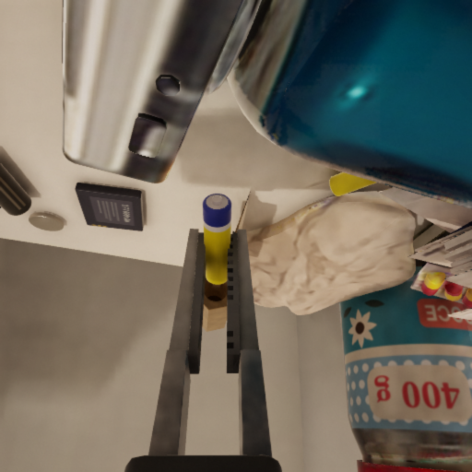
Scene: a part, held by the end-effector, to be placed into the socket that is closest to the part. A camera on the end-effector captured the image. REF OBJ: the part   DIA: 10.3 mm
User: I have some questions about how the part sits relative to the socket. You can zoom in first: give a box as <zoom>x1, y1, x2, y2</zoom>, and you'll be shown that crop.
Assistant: <zoom>170, 210, 290, 330</zoom>
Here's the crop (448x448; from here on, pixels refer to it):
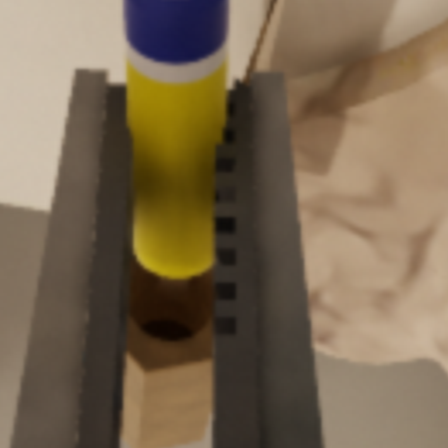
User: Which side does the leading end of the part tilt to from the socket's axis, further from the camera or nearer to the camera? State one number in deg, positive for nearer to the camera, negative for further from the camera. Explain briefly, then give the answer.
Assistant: If it were straight, the part would be seen about 20° from end-on
It's seen about 37° from end-on
Its back end leans 37 - 20 = 17° further from the camera, so its leading end points nearer to the camera
Final answer: +17
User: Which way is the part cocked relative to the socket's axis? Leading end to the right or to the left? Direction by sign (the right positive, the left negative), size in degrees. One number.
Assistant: +5
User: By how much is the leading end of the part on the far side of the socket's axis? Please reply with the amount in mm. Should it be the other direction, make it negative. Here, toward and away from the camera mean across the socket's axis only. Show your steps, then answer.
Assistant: Leading end at (178, 246), socket at (171, 297)
Gap along the axis ≈ 11.7 mm
Pushed straight in, it lands at (173, 280)
Its miss has a component of 17.3 px further from the camera
Scale that way ≈ 7.83 px/mm
Offset = 17.3 / 7.83 = 2.2 mm
Final answer: +2.2
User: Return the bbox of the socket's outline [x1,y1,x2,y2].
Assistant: [126, 254, 215, 340]
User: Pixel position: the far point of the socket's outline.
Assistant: (177, 254)
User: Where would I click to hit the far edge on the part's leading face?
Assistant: (184, 212)
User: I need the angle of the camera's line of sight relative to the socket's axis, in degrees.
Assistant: 18
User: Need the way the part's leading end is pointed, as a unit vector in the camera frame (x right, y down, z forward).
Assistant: [-0.03, 0.68, 0.73]
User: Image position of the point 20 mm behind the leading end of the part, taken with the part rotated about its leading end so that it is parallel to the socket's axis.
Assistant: (187, 179)
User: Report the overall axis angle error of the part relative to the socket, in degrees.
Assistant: 17
